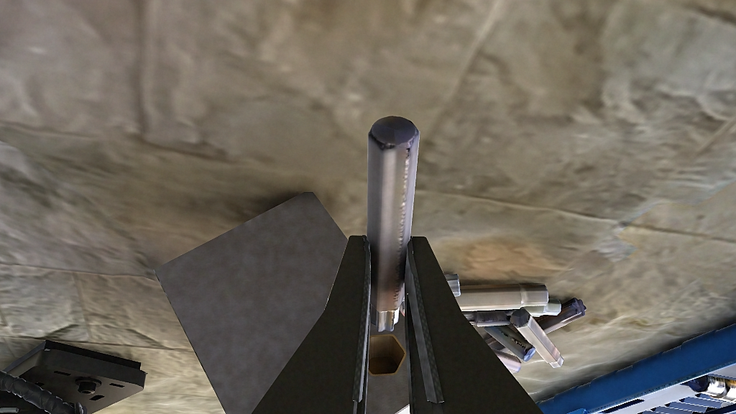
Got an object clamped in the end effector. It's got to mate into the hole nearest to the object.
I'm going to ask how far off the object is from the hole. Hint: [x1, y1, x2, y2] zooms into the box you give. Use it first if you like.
[320, 214, 520, 414]
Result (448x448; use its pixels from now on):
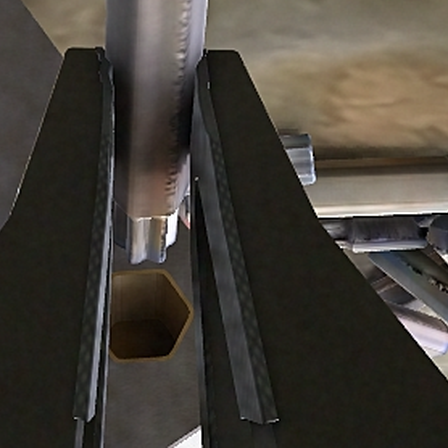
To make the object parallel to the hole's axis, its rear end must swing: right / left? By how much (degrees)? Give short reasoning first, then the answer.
Leading end at (144, 241)
30 mm back along its center line: (151, 103)
If it were straight, that would be at (148, 138)
The difference has a component of 2.4 px right
At about 8.64 px/mm, that's 2.4 / 8.64 = 0.3 mm
Its rear end leans asin(0.3 / 30) = 1° that way, so its leading end points left
=> left, 1°
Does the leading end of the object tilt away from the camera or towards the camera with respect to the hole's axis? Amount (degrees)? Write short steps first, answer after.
If it were straight, the object would be seen about 23° from end-on
It's seen about 32° from end-on
Its rear end leans 32 - 23 = 9° away from the camera, so its leading end points towards the camera
=> towards, 9°
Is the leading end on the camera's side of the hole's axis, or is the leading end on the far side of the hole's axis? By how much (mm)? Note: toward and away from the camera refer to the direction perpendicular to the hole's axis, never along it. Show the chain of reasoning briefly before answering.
Leading end at (144, 241), hole at (140, 315)
Gap along the axis ≈ 28.0 mm
Pushed straight in, it lands at (142, 316)
Its miss has a component of 0.7 px towards the camera
Scale that way ≈ 6.44 px/mm
Offset = 0.7 / 6.44 = 0.1 mm
=> camera's side, 0.1 mm
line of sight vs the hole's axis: 20°
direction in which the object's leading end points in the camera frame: [-0.01, 0.68, 0.73]
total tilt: 9°
